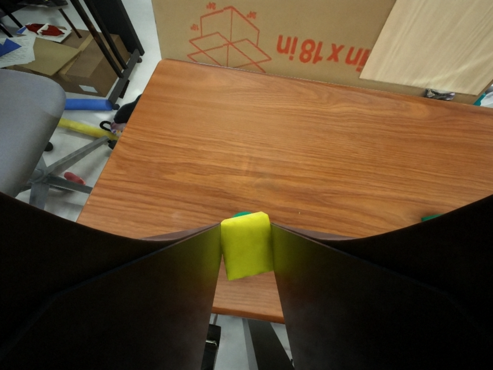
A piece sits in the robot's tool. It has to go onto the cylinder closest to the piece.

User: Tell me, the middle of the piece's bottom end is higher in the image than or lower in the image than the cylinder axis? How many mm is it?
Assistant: 5 mm lower

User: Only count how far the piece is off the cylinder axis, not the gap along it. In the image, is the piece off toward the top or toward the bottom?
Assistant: Bottom

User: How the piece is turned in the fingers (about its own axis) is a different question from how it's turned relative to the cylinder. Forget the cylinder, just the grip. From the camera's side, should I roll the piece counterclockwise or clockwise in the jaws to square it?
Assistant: clockwise

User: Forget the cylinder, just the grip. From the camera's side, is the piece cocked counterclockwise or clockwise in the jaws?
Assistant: counterclockwise

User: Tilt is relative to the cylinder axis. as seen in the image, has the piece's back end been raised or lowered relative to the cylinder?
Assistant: it's been lowered.
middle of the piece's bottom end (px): (247, 236)
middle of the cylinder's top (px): (245, 230)
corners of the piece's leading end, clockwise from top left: (222, 219), (262, 211), (271, 253), (231, 262)
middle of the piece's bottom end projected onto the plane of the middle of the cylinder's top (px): (246, 237)
